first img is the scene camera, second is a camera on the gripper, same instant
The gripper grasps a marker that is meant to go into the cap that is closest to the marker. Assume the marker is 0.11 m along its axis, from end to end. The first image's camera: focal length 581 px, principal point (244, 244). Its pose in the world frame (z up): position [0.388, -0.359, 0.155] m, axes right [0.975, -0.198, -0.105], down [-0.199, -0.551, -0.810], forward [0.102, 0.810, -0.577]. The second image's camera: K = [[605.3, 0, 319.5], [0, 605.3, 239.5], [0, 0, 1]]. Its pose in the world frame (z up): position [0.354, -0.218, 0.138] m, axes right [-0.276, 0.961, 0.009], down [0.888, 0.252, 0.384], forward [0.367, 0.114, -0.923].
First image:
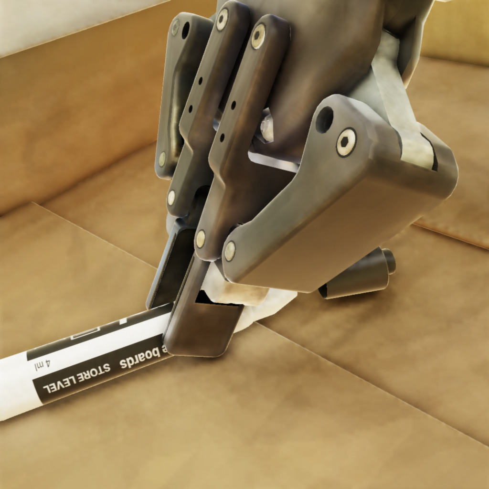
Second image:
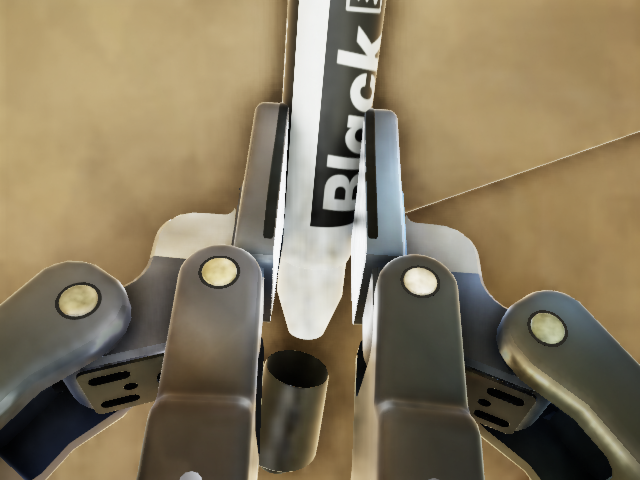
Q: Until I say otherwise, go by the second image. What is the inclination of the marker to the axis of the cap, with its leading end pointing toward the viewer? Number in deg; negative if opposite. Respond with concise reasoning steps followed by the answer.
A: If it were straight, the marker would be seen about 60° from end-on
It's seen about 59° from end-on
Its back end leans 60 - 59 = 1° toward the viewer, so its leading end points away from the viewer
Final answer: -1

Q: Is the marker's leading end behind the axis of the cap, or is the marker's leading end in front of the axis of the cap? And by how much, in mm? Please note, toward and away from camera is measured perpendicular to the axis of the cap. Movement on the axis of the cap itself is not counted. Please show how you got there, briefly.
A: The second image: leading end at (306, 330), cap at (297, 369)
The first image: leading end at (292, 286), cap at (320, 279)
Let g be the gap along the axis, d the offset away from the second image's camera, and s the offset to the right in the second image
s ≈ -0.1 mm
In the second image it looks 8.9 mm out along the axis: 0.83 g + 0.55 d = 8.9
In the first image it looks -0.1 mm across the axis (down is positive): 0.68 d - 0.74 s = -0.1
Solving: g = 10.9 mm, d = -0.3 mm
Final answer: in front, 0.3 mm

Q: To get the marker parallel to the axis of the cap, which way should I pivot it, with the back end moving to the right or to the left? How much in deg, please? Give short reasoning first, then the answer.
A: Leading end at (306, 330)
50 mm back along its center line: (326, 109)
If it were straight, that would be at (359, 114)
The difference has a component of 32.9 px to the left
At about 5.09 px/mm, that's 32.9 / 5.09 = 6.5 mm
Its back end leans asin(6.5 / 50) = 7° that way, so its leading end points to the right
Final answer: right, 7°
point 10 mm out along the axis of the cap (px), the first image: (294, 285)
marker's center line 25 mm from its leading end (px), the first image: (228, 308)
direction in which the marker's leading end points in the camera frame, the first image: [0.92, -0.30, 0.25]
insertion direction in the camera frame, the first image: [0.96, -0.24, 0.15]
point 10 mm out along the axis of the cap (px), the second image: (306, 332)
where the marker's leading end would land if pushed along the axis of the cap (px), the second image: (296, 369)
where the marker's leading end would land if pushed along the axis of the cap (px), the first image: (320, 278)

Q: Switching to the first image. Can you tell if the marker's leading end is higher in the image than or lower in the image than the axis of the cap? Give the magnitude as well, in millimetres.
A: higher, 0.1 mm

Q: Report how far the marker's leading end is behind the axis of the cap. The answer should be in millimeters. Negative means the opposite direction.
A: -0.4
